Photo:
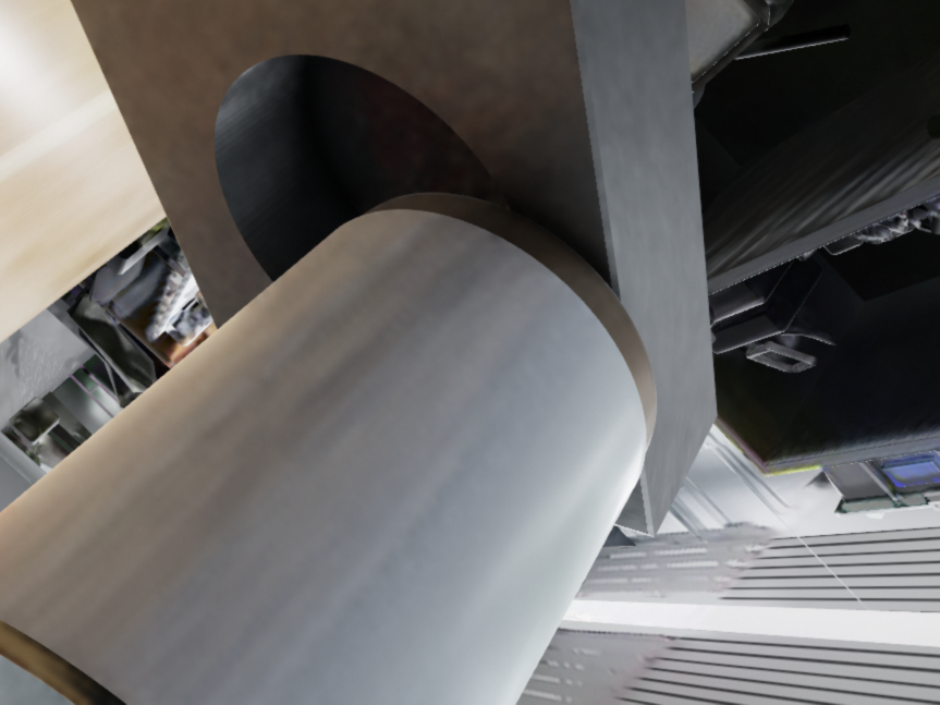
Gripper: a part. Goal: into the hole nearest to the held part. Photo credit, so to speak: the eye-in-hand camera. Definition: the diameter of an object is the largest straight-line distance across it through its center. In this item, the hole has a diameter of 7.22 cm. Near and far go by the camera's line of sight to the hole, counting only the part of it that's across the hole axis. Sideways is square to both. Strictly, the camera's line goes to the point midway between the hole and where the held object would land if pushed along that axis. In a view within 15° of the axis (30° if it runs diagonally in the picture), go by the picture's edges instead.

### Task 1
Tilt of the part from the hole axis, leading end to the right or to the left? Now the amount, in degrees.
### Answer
1° right

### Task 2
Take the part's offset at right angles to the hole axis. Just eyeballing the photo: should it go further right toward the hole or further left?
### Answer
It should go further left.

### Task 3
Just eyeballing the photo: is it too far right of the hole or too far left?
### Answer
It's too far right.

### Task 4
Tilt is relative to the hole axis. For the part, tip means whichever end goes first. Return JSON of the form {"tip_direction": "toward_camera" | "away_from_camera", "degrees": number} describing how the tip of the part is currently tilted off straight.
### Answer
{"tip_direction": "away_from_camera", "degrees": 2}

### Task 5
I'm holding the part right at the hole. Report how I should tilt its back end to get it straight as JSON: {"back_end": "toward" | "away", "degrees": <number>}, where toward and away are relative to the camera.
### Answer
{"back_end": "away", "degrees": 2}

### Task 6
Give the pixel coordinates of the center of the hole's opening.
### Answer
(365, 233)

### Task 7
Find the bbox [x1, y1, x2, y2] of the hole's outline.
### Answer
[214, 54, 532, 380]

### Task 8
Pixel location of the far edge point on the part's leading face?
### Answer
(417, 415)

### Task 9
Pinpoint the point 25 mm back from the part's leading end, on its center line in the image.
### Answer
(422, 434)

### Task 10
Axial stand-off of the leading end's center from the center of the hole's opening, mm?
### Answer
1.8 mm
